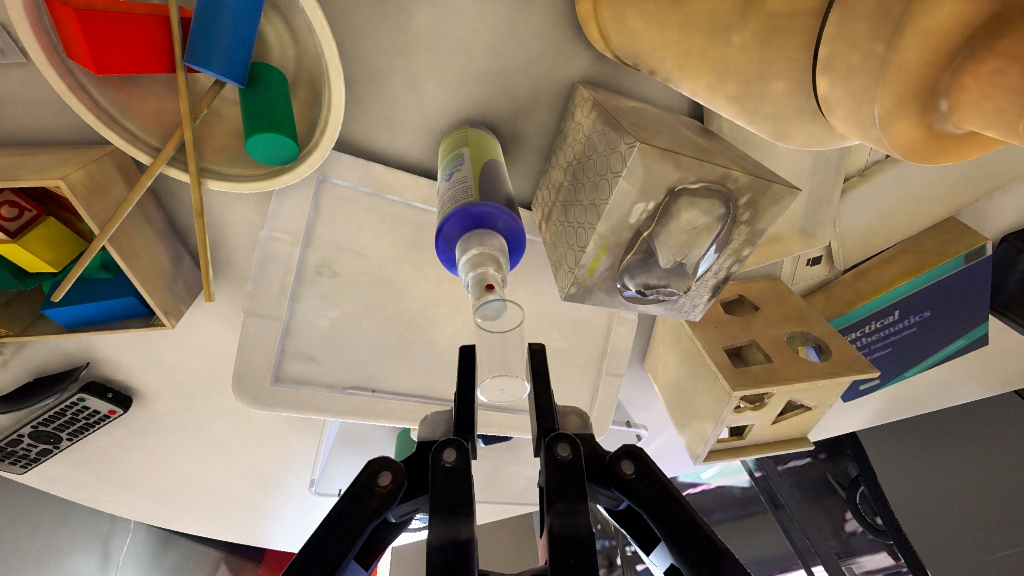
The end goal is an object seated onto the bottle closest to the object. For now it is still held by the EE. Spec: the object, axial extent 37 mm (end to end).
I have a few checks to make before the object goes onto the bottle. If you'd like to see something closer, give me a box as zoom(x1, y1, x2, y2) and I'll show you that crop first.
zoom(420, 270, 590, 440)
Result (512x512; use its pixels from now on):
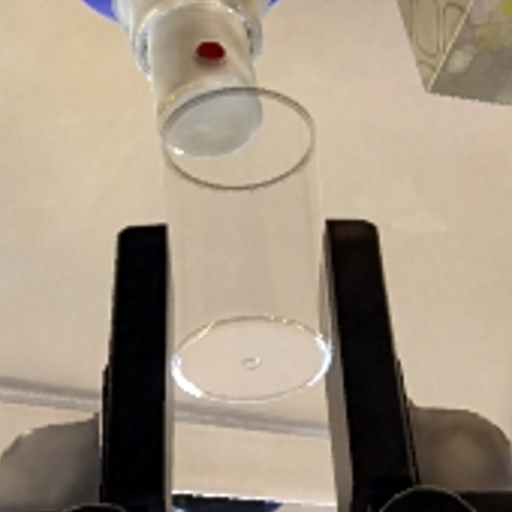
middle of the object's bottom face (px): [238, 140]
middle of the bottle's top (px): [210, 123]
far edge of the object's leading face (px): [245, 189]
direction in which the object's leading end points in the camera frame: [-0.07, -0.71, 0.71]
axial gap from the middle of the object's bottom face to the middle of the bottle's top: 3.9 mm
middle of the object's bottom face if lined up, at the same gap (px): [212, 141]
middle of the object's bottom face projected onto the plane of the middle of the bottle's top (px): [236, 122]

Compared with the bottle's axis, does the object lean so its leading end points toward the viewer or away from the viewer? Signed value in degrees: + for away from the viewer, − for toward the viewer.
-5

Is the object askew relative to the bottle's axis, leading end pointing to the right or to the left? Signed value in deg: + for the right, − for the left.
4
